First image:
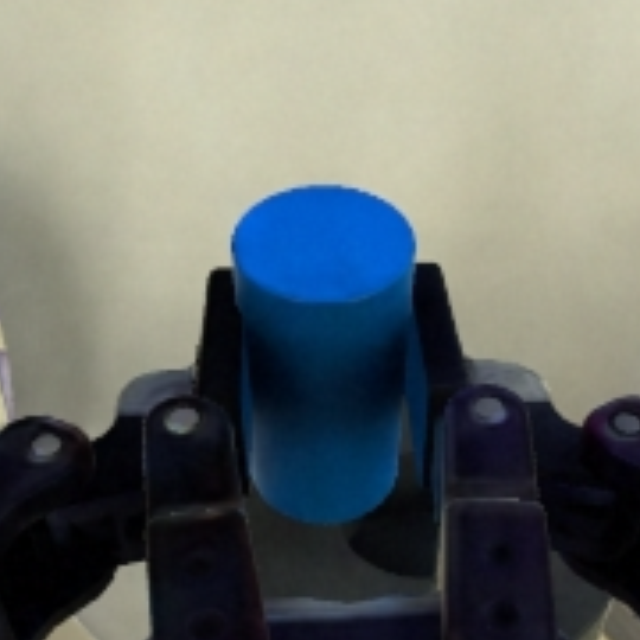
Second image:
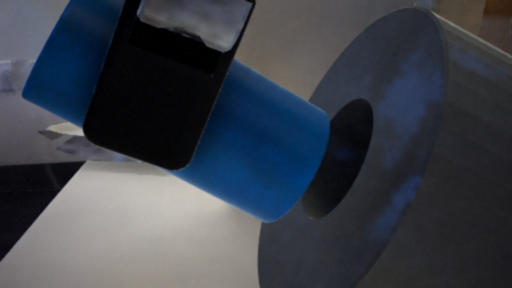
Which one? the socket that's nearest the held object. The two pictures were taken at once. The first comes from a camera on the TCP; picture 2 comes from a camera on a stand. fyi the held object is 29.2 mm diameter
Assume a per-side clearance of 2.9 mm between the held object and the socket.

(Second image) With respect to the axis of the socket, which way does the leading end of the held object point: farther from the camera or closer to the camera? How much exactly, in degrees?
1° farther
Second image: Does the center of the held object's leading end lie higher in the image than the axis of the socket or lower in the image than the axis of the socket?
Lower
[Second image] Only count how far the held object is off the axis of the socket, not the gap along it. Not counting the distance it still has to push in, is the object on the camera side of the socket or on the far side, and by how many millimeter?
On the camera side, 19.1 mm.
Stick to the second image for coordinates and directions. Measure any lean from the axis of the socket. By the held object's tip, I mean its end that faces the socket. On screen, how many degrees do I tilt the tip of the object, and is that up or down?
5°, up
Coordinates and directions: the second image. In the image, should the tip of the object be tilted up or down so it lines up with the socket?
up
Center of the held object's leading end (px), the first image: (324, 465)
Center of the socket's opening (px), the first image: (420, 512)
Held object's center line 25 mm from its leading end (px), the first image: (323, 384)
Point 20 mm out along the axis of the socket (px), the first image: (425, 450)
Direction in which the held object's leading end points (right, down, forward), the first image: [-0.02, 0.85, 0.53]
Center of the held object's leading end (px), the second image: (293, 166)
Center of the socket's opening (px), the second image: (335, 158)
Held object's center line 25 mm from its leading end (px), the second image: (200, 115)
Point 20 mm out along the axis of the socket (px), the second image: (269, 128)
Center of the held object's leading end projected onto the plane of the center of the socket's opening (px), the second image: (353, 192)
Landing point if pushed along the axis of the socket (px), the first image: (325, 515)
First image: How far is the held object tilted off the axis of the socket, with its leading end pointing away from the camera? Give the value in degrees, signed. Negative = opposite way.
5
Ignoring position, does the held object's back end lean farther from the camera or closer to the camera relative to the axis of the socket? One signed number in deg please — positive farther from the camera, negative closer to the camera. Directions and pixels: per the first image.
-5
